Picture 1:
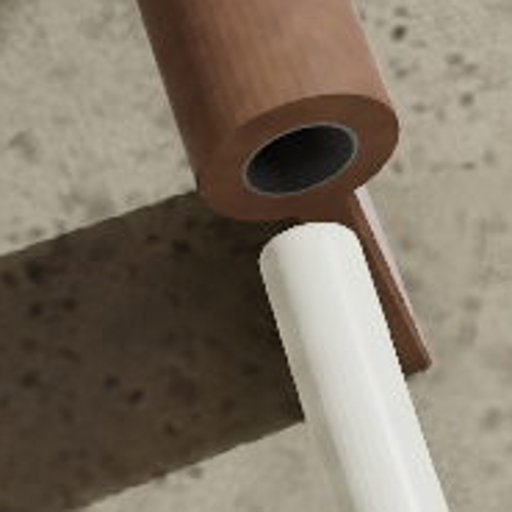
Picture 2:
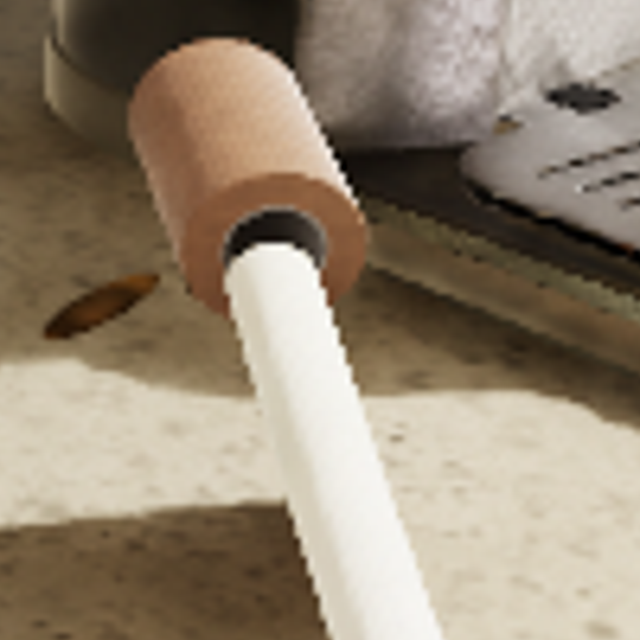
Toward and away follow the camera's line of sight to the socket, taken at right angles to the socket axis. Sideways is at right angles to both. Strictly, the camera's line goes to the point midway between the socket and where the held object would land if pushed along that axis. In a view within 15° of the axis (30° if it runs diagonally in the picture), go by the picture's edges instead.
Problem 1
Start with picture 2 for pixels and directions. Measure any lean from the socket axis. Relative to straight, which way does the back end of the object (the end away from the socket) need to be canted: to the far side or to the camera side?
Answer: Camera side
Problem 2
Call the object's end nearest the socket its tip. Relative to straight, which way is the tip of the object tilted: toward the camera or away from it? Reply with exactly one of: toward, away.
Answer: toward
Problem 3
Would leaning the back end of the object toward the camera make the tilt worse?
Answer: No
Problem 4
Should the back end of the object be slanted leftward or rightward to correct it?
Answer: It should be slanted rightward.
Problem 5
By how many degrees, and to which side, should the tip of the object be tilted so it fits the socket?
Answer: 4° to the left
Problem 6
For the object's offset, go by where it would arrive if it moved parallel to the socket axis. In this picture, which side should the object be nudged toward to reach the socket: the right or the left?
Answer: It should be nudged toward the right.
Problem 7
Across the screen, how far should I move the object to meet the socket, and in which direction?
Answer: 2 mm to the right
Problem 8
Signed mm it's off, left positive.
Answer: 2 mm
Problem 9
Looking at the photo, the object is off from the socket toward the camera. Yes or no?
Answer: Yes
